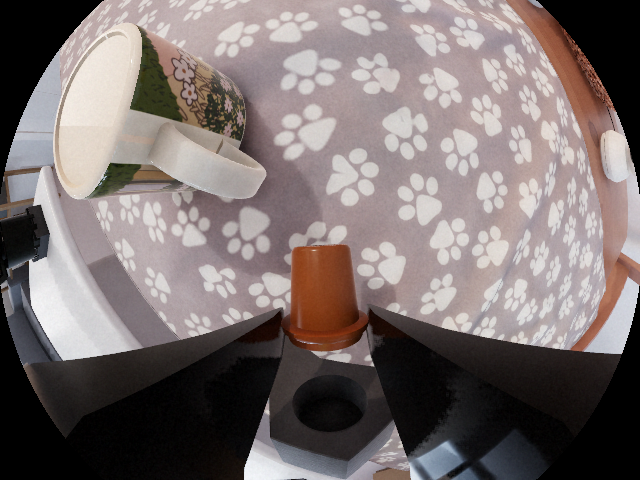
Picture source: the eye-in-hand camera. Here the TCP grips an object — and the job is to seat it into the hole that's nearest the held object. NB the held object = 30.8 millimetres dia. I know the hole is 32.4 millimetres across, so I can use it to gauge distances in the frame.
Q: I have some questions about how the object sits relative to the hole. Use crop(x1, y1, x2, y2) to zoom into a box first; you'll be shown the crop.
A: crop(160, 190, 450, 480)
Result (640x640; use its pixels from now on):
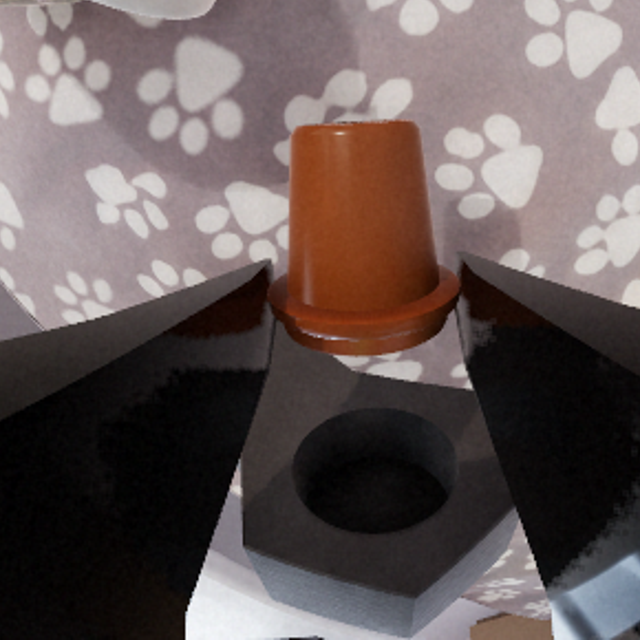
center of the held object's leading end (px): (365, 321)
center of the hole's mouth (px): (374, 465)
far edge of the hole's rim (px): (372, 407)
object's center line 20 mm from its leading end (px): (359, 202)
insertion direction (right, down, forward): [0.05, 0.97, 0.24]
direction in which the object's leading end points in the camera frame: [0.05, 1.00, -0.01]
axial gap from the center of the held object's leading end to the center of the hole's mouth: 34.4 mm
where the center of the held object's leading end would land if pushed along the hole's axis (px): (372, 446)
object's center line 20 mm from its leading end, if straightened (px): (360, 212)
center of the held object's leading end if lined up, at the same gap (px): (369, 341)

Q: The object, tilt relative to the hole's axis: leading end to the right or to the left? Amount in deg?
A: 0 degrees

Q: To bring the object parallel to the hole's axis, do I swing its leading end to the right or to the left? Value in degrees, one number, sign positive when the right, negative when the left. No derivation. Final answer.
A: 0

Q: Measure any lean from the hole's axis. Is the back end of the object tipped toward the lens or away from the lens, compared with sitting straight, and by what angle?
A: Away from the lens, 14°

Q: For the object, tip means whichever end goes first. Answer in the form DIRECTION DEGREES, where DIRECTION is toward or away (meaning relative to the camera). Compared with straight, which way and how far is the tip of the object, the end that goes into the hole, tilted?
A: toward 14

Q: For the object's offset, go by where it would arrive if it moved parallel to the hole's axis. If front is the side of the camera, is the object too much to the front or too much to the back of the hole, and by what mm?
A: Too much to the back, 5.1 mm.

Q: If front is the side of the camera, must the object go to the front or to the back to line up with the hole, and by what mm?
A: To the front, 5.1 mm.
